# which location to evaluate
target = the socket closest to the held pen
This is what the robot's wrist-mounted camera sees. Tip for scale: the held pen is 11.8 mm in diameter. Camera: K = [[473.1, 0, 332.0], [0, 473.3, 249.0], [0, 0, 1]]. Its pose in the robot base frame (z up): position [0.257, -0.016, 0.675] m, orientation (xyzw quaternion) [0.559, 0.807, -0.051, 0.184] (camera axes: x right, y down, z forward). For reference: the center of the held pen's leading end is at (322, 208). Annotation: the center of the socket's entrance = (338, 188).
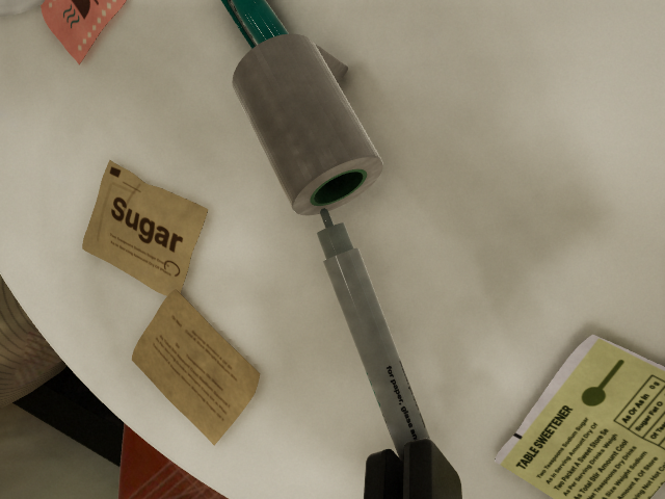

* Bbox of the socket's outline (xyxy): [314, 171, 363, 203]
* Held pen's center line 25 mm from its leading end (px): (351, 284)
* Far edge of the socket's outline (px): (342, 197)
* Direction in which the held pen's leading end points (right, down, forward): [-0.36, -0.93, 0.07]
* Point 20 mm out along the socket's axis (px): (368, 244)
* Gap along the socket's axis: 0.003 m
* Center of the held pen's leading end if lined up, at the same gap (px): (342, 195)
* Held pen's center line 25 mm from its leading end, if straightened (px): (359, 279)
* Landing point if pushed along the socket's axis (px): (319, 201)

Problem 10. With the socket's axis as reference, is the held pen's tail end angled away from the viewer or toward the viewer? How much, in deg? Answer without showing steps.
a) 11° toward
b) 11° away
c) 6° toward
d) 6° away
b

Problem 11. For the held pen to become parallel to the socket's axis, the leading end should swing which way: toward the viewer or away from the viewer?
Away

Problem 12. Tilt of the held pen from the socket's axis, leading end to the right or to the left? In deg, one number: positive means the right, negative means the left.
7

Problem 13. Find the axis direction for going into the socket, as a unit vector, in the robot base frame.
[-0.59, -0.78, -0.20]

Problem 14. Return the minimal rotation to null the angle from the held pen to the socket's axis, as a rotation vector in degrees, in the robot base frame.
[5, -7, 10]

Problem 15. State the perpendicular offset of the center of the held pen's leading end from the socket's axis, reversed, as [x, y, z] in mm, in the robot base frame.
[-5.9, 4.6, -0.5]
